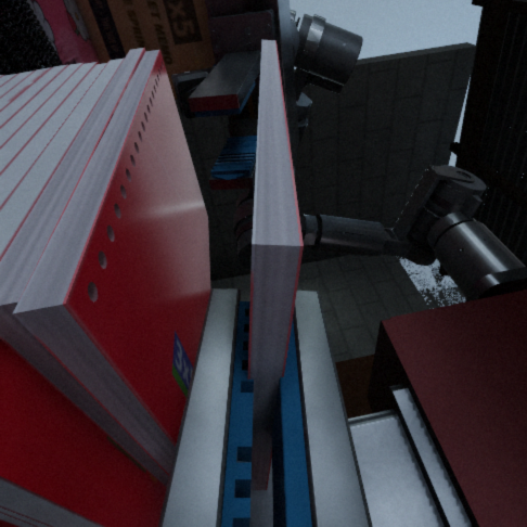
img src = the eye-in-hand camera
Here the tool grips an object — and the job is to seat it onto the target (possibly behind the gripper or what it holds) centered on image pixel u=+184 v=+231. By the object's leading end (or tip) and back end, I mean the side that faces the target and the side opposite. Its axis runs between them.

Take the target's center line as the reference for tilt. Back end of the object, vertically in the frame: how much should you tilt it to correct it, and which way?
13°, up
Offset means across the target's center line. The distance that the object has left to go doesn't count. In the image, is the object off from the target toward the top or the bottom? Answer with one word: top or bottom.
top
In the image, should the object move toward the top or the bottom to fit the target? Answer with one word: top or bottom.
bottom
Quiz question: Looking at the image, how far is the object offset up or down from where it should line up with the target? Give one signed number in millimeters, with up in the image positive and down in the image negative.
+0.7 mm
